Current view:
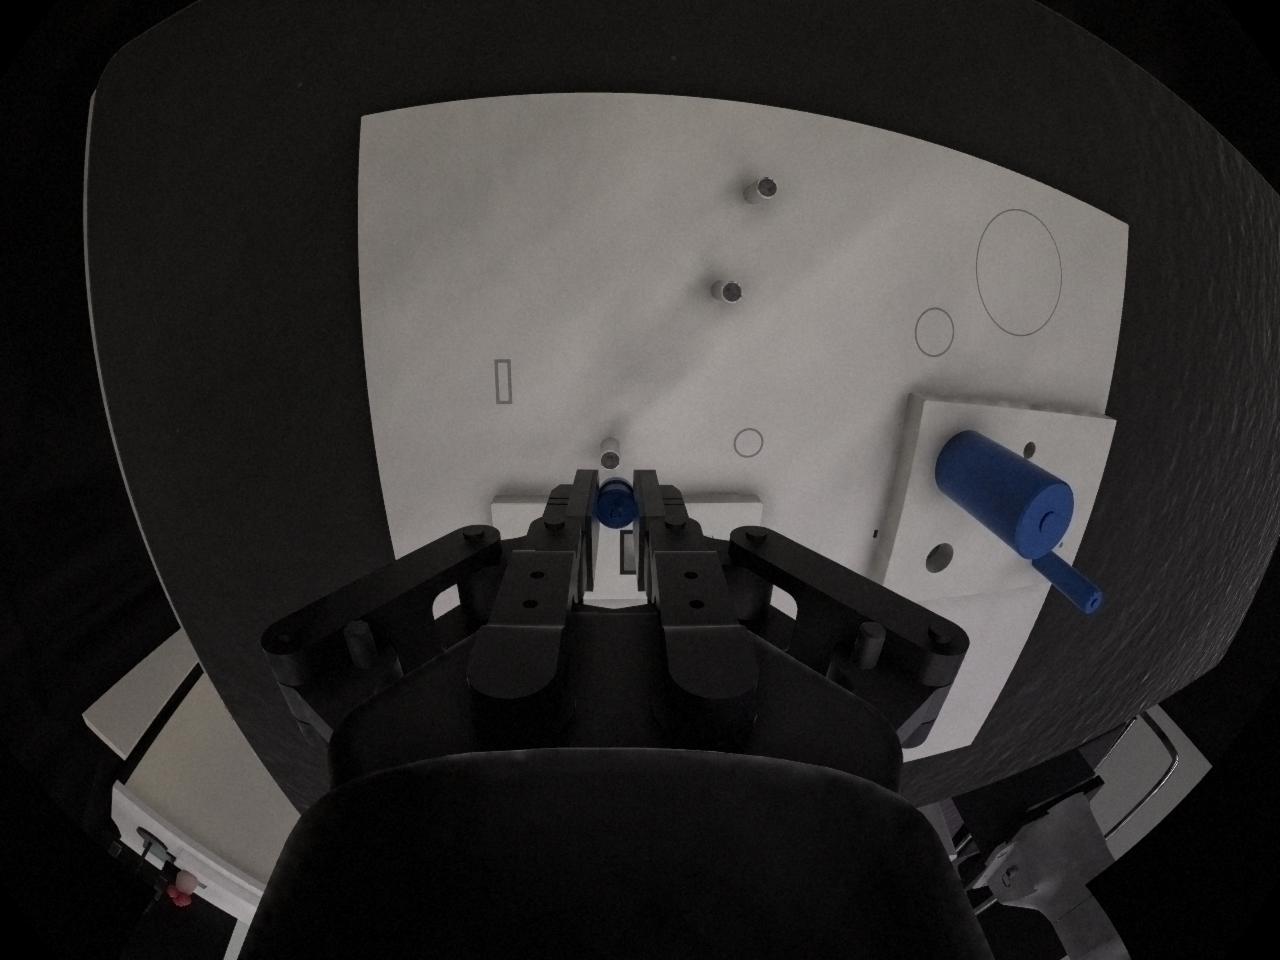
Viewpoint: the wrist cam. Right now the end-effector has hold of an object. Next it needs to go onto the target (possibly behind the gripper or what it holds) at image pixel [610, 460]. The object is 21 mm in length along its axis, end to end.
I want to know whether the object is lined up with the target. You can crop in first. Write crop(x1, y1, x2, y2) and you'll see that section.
crop(560, 430, 700, 570)
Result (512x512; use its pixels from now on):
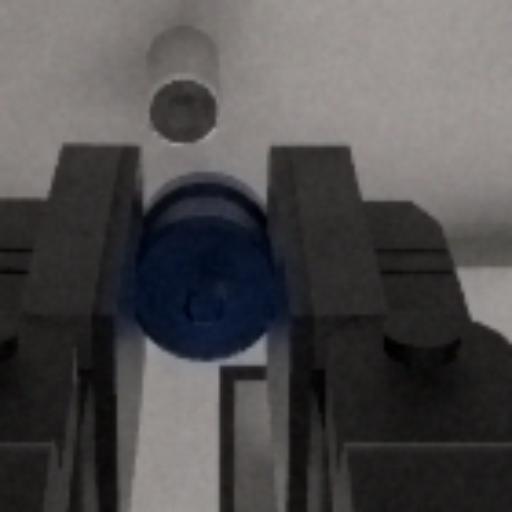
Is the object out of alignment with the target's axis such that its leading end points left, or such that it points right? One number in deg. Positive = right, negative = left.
1
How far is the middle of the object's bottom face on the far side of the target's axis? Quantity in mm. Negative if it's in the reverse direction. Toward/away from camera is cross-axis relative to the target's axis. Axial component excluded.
2
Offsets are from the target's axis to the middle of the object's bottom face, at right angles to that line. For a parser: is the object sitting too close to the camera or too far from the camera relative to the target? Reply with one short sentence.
It is too far from the camera.
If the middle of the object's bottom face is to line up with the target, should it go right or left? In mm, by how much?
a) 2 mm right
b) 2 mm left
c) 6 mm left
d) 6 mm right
b
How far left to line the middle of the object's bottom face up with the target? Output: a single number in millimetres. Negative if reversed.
2
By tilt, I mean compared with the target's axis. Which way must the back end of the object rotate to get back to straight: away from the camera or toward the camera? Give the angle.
Away from the camera, 9°
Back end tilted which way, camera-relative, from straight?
Toward the camera.
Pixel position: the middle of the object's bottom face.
x=205, y=238
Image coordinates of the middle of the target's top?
x=183, y=112
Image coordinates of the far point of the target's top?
x=185, y=149
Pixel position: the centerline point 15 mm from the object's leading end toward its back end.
x=204, y=287
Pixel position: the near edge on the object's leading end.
x=203, y=170
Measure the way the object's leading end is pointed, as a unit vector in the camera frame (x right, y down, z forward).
[-0.04, -0.24, 0.97]
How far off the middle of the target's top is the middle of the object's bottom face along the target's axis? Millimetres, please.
28 mm
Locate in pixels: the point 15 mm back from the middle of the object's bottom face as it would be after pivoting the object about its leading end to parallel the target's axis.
x=209, y=313
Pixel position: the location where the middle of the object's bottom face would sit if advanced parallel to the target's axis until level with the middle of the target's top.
x=200, y=126
